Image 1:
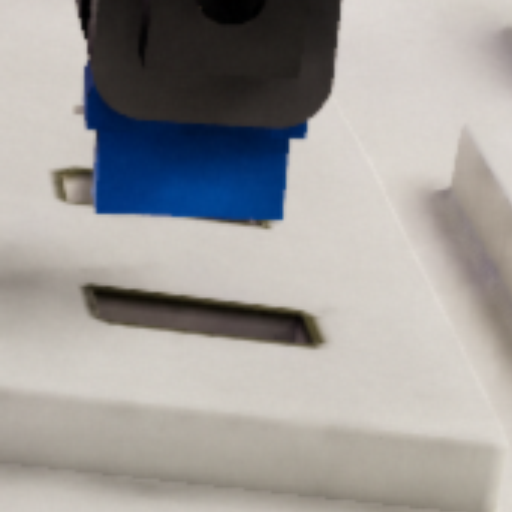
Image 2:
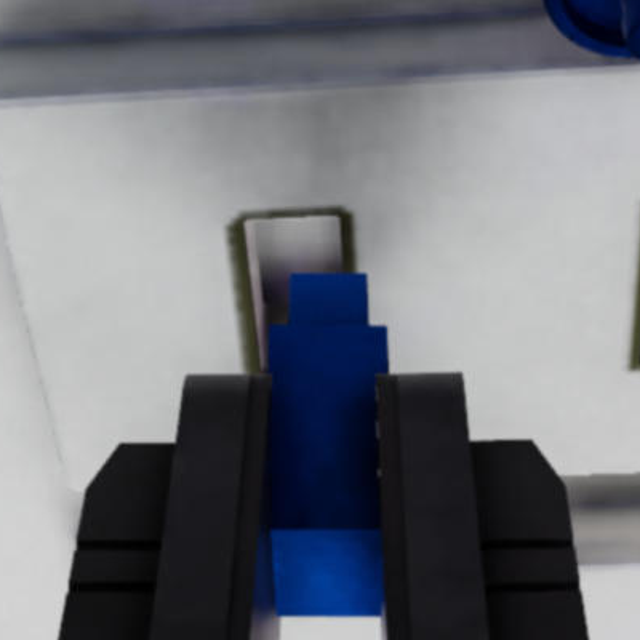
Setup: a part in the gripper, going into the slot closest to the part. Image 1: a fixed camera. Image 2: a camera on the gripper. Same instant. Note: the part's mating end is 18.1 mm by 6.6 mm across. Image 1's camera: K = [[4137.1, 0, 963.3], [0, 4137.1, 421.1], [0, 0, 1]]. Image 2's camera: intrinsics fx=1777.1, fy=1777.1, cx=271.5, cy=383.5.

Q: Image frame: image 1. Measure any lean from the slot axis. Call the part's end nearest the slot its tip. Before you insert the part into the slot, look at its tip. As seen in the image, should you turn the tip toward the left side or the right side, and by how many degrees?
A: The left side, 5 degrees

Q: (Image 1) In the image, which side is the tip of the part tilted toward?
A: Right

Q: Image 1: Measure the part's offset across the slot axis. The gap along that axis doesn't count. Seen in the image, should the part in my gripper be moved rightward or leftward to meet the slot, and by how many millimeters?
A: Rightward, 3.3 mm

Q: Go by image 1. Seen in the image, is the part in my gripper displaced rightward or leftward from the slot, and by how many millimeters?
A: Leftward, 3.3 mm

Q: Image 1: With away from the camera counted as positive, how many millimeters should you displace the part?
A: -2.6 mm

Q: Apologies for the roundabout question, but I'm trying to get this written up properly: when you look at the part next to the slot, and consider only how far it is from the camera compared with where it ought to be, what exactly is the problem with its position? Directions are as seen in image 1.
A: It's too far from the camera
